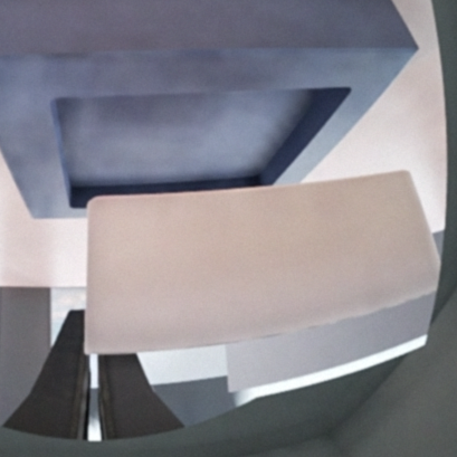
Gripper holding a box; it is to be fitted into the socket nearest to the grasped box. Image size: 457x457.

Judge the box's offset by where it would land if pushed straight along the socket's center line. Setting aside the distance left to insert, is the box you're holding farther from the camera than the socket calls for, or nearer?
Nearer
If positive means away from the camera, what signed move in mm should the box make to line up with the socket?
+4 mm
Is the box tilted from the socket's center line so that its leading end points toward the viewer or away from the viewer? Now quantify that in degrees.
1° away
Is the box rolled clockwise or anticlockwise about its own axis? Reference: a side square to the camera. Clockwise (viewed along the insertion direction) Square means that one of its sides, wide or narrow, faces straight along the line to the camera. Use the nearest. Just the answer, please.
Clockwise
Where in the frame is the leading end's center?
(227, 236)
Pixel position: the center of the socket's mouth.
(188, 163)
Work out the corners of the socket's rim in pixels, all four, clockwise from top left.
(48, 97), (355, 86), (262, 196), (69, 208)
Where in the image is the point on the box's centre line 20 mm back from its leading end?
(235, 299)
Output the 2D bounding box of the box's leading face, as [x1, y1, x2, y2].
[87, 166, 413, 270]
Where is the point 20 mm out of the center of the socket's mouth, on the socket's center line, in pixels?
(196, 217)
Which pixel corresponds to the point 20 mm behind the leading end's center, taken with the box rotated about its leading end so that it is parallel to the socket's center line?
(235, 299)
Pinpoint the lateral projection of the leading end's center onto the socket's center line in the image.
(199, 244)
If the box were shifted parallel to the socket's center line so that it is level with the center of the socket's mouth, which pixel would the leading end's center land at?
(213, 153)
